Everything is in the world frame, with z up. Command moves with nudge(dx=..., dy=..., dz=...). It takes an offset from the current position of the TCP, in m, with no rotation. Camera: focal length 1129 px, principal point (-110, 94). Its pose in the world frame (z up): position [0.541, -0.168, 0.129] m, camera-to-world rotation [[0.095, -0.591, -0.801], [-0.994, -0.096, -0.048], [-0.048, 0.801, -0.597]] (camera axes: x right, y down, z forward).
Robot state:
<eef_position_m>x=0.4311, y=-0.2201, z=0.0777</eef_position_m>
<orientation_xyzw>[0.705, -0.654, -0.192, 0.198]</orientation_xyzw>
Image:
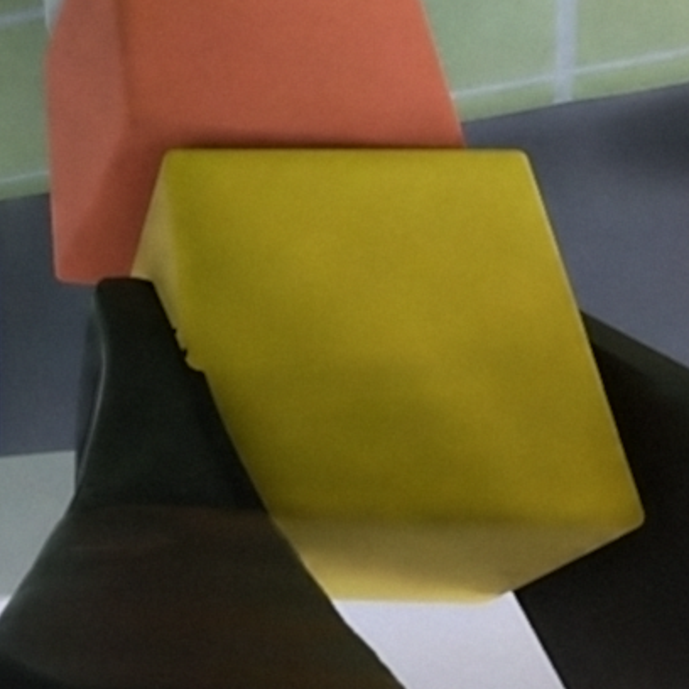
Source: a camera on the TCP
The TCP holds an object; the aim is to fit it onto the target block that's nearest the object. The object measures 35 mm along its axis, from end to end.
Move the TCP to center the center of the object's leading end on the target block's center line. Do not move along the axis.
nudge(dx=-0.0030, dy=0.0054, dz=0.0000)

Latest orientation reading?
[0.705, -0.654, -0.192, 0.198]
